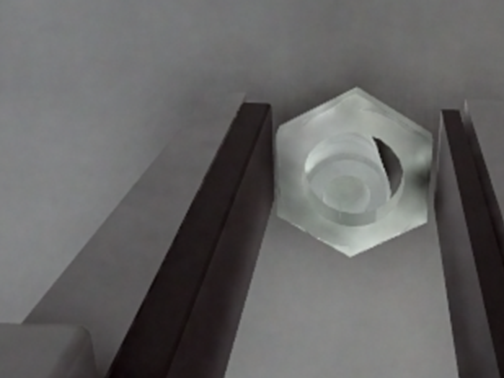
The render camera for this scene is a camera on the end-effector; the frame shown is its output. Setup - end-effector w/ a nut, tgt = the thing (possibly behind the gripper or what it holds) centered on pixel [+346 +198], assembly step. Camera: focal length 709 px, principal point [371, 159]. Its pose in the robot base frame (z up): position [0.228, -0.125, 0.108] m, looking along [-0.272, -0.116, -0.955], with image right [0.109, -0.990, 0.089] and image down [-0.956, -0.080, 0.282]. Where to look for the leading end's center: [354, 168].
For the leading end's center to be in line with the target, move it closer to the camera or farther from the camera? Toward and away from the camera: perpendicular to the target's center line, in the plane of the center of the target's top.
Farther
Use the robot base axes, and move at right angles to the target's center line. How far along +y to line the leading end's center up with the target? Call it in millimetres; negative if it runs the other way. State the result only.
0
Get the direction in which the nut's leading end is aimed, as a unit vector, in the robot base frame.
[0.09, -0.10, -0.99]
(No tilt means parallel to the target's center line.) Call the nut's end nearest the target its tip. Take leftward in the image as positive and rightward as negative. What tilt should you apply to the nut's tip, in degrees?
7°
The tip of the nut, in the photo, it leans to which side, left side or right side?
right
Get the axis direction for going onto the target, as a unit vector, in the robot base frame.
[0.00, 0.00, -1.00]
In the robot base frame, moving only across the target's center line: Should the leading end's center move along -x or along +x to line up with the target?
-x
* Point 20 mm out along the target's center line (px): [358, 268]
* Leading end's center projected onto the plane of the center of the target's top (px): [352, 160]
